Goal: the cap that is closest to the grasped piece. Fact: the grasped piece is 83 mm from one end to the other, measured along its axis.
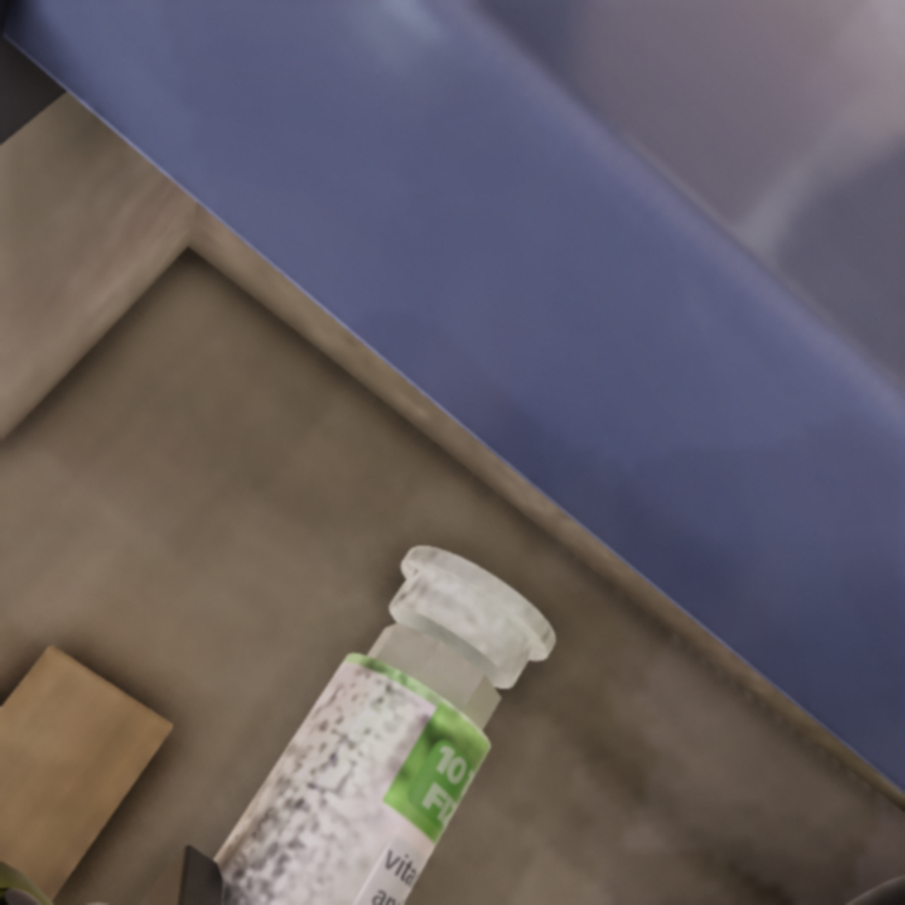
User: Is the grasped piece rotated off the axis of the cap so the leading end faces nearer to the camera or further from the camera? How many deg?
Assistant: 3° further
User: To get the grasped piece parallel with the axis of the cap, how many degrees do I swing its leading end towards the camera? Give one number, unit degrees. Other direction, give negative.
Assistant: 3
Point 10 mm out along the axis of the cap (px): (421, 691)
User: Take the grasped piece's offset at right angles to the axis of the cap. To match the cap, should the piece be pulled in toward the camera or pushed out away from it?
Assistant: Pushed out
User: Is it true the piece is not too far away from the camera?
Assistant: Yes
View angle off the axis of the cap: 79°
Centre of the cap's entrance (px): (449, 647)
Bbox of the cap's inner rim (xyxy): [391, 605, 508, 686]
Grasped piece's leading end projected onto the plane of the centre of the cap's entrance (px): (460, 632)
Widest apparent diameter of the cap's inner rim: 140 px
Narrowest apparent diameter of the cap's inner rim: 28 px
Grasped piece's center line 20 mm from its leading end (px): (379, 762)
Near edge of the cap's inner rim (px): (457, 634)
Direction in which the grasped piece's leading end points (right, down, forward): [0.52, -0.75, 0.41]
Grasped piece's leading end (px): (442, 662)
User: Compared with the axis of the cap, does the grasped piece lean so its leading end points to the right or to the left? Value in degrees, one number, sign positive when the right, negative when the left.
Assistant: -1
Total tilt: 3°
